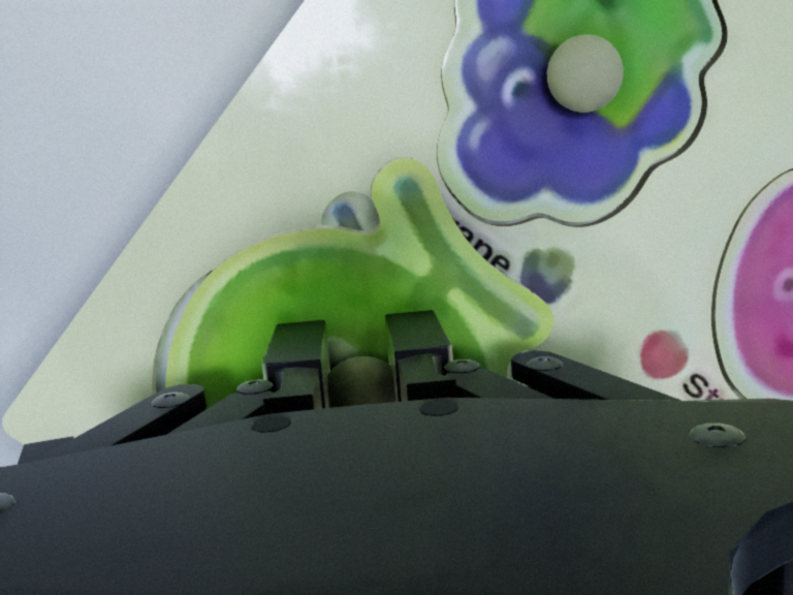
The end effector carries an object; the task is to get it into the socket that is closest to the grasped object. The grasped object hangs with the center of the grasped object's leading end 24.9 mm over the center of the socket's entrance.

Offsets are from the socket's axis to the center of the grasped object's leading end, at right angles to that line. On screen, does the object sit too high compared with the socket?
Yes
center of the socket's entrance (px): (318, 364)
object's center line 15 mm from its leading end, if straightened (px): (363, 382)
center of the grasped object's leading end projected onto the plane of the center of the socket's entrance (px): (356, 323)
